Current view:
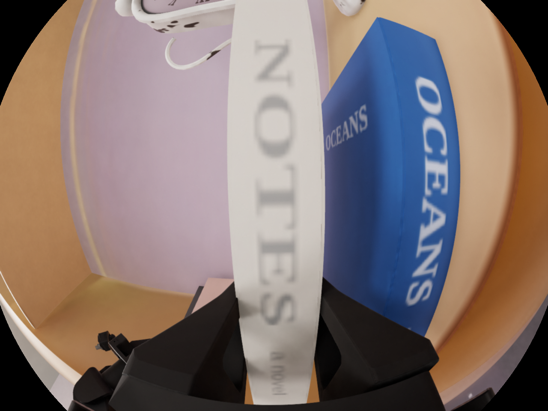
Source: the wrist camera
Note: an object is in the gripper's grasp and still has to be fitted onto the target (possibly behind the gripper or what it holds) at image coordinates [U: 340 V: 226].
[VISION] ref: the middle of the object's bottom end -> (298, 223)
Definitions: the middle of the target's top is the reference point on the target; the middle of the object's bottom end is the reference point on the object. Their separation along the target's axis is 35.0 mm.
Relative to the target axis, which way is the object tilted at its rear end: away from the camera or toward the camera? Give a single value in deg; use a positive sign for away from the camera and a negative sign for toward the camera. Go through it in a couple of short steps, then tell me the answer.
If it were straight, the object would be seen about 83° from end-on
It's seen about 84° from end-on
Its rear end leans 84 - 83 = 1° away from the camera, so its leading end points toward the camera
Final answer: 1

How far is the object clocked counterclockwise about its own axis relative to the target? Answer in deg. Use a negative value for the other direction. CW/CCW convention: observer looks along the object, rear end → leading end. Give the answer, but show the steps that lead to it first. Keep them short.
Across its leading end, its midline runs from (293, 75) to (295, 341)
Matched to the target, that would run from (293, 74) to (295, 340)
So it's rolled about 1° counterclockwise
Final answer: 1

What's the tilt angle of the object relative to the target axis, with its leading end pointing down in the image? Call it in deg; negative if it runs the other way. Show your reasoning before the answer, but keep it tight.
Leading end at (298, 223)
30 mm back along its center line: (257, 224)
If it were straight, that would be at (257, 223)
The difference has a component of 0.8 px down in the image
At about 1.35 px/mm, that's 0.8 / 1.35 = 0.6 mm
Its rear end leans asin(0.6 / 30) = 1° that way, so its leading end points up in the image
Final answer: -1

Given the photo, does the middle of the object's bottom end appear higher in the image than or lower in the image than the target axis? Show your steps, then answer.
Leading end at (298, 223), target at (340, 226)
Gap along the axis ≈ 35.0 mm
Pushed straight on, it lands at (342, 222)
Its miss has a component of 3.8 px up in the image
Scale that way ≈ 1.28 px/mm
Offset = 3.8 / 1.28 = 3.0 mm
Final answer: higher

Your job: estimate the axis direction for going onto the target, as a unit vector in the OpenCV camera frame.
[1.00, 0.00, 0.00]
